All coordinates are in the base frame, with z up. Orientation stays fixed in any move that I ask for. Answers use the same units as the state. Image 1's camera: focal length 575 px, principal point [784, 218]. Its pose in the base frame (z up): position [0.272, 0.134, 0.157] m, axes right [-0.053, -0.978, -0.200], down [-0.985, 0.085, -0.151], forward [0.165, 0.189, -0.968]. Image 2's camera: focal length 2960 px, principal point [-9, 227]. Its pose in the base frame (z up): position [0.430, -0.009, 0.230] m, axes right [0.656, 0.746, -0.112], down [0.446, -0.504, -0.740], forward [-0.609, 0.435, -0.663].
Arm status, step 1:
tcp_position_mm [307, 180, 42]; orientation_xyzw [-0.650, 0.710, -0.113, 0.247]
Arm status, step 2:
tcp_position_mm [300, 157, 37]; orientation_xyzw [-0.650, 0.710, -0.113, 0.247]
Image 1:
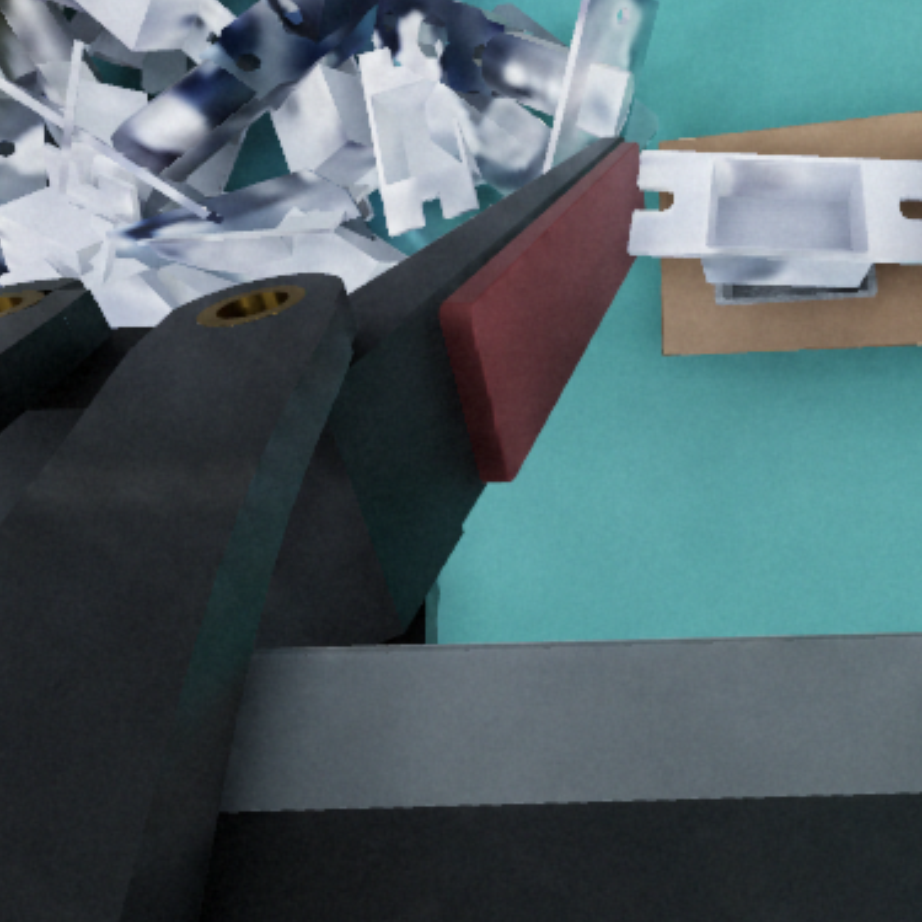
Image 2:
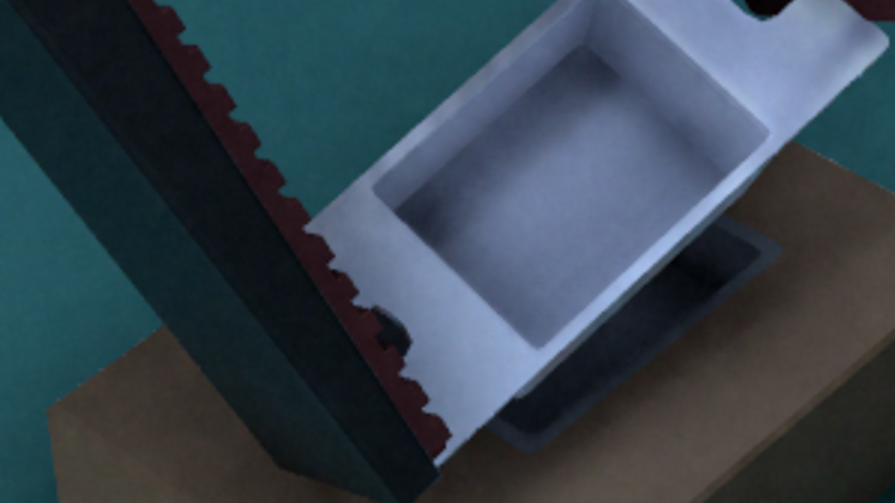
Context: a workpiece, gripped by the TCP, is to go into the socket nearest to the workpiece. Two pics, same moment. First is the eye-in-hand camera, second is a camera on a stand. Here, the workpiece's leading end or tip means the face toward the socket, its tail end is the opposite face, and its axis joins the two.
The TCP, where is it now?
[300, 157, 37]

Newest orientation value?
[-0.650, 0.710, -0.113, 0.247]

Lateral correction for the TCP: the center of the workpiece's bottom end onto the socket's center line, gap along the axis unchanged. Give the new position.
[301, 157, 37]

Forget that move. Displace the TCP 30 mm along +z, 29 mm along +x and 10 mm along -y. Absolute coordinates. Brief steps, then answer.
Now at [300, 157, 37]
Move by [29, -10, 30]
x: 300 + 29 = 329
y: 157 - 10 = 147
z: 37 + 30 = 67
Answer: [329, 147, 67]

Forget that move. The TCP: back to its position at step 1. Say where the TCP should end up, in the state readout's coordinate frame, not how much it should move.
[307, 180, 42]
